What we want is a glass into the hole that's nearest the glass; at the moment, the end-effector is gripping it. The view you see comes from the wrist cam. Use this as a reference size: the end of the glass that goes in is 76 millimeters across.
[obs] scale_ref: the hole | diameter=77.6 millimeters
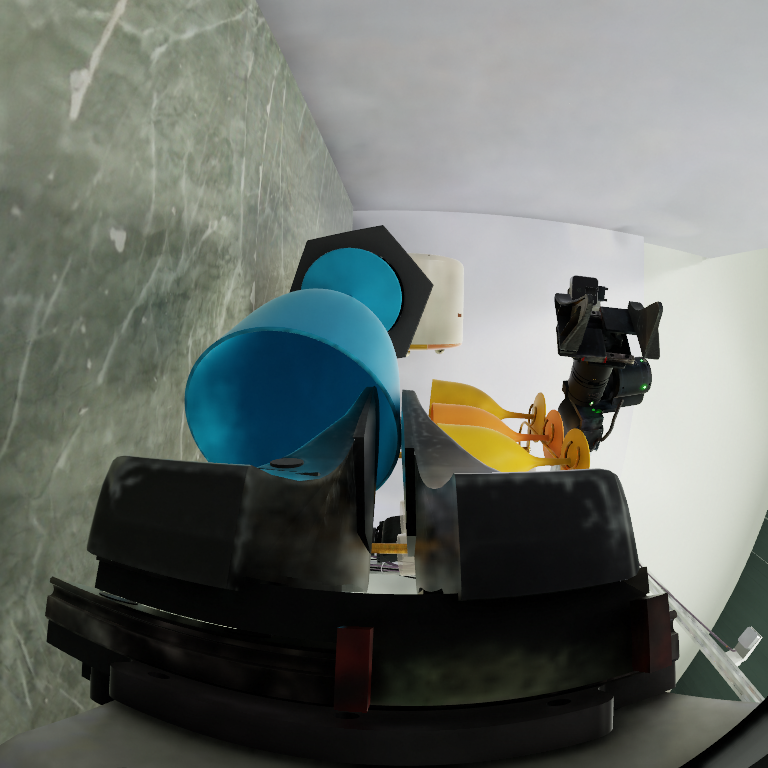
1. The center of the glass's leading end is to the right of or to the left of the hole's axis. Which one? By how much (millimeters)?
Left, 1 mm

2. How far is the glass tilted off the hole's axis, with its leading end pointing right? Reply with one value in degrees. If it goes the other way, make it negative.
0

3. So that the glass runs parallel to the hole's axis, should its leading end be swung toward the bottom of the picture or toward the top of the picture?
Down

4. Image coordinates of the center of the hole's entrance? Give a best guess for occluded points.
[356, 297]

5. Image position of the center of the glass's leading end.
[350, 297]

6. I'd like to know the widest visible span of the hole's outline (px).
95 px

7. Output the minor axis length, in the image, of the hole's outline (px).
95 px

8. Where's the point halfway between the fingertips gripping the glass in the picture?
[389, 382]

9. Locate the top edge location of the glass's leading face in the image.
[348, 247]

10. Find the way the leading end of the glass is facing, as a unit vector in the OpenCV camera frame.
[0.07, -0.50, 0.86]

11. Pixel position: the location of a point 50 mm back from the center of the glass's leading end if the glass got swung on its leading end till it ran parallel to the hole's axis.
[338, 299]
